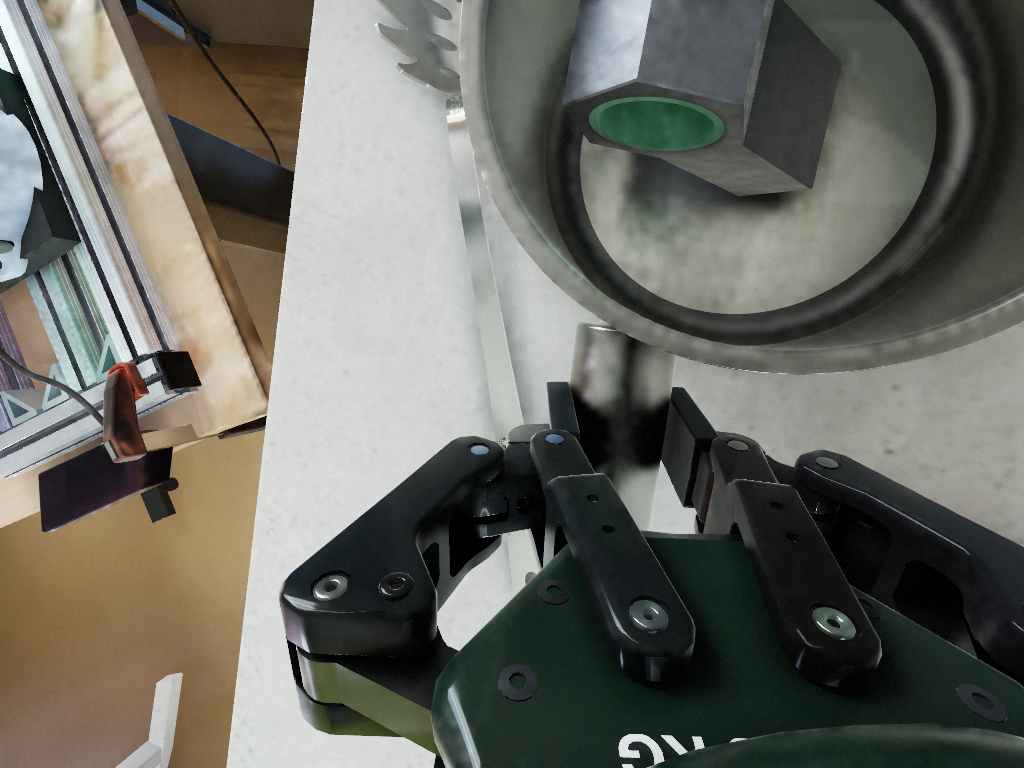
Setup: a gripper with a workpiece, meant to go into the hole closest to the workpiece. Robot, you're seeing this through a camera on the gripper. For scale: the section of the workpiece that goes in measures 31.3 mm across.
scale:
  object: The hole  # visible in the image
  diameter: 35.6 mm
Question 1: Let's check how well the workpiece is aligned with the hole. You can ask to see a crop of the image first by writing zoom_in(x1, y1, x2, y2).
zoom_in(360, 10, 890, 540)
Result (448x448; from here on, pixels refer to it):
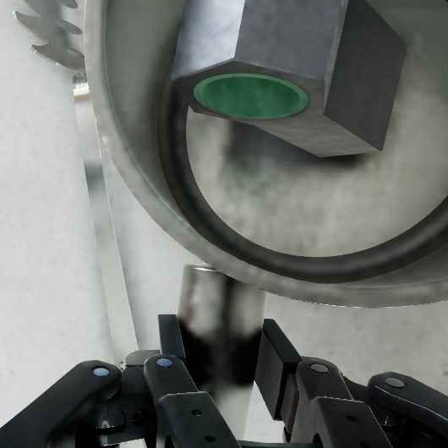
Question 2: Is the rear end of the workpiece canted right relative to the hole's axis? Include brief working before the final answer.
Leading end at [226, 267]
30 mm back along its center line: [215, 346]
If it were straight, that would be at [210, 347]
The difference has a component of 4.8 px right
At about 2.73 px/mm, that's 4.8 / 2.73 = 1.8 mm
Its rear end leans asin(1.8 / 30) = 3° that way, so its leading end points left
Final answer: Yes
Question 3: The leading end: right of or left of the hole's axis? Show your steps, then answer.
Leading end at [226, 267], hole at [248, 98]
Gap along the axis ≈ 61.0 mm
Pushed straight in, it lands at [261, 91]
Its miss has a component of 11.0 px right
Scale that way ≈ 2.89 px/mm
Offset = 11.0 / 2.89 = 3.8 mm
Final answer: Right
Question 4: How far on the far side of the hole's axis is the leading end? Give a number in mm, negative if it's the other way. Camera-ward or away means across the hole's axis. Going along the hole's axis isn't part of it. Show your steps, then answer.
Leading end at [226, 267], hole at [248, 98]
Gap along the axis ≈ 61.0 mm
Pushed straight in, it lands at [261, 91]
Its miss has a component of 8.6 px toward the camera
Scale that way ≈ 1.16 px/mm
Offset = 8.6 / 1.16 = 7.4 mm
Final answer: -7.4
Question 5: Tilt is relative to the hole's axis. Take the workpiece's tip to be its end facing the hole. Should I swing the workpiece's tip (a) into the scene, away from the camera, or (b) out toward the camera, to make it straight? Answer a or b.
a
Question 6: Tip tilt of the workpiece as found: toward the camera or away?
As found, the tip is tilted 4° toward the camera.
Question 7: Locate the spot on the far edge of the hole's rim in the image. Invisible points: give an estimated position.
[246, 116]
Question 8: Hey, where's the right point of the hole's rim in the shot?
[299, 103]
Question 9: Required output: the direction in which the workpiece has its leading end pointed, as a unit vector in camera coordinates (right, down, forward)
[0.10, -0.98, -0.18]
